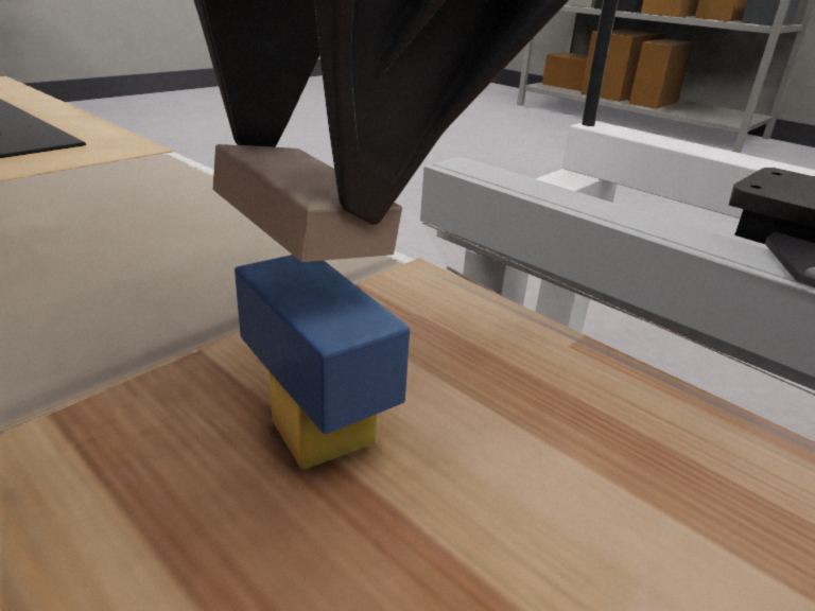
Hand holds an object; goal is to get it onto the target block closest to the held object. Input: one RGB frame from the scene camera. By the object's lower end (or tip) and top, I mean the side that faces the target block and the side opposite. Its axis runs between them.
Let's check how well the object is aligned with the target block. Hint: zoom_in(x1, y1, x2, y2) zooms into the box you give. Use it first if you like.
zoom_in(80, 120, 480, 520)
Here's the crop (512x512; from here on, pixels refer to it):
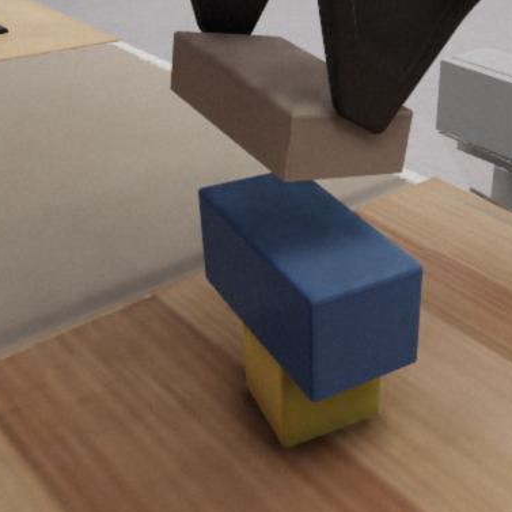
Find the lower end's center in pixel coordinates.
(278, 127)
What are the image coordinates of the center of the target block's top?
(302, 222)
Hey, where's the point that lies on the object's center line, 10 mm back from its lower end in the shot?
(283, 84)
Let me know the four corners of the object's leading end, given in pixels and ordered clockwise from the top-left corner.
(168, 88), (274, 88), (404, 173), (283, 182)
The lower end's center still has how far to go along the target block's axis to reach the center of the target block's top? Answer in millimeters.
21 mm
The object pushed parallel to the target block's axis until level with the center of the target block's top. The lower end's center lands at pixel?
(281, 210)
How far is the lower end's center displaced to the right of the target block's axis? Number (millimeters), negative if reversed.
-5
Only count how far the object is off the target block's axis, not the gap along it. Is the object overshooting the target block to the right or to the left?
left
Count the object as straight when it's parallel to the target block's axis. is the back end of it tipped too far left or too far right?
right
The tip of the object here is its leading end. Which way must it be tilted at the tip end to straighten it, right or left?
right
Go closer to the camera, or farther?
Closer.
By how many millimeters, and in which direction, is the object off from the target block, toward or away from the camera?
6 mm away from the camera
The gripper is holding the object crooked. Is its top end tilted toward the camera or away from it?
away
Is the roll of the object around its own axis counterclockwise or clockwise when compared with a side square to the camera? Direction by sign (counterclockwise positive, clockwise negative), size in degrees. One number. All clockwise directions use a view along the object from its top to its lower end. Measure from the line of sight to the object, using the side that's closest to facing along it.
29
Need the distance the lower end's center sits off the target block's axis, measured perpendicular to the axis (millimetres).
8 mm
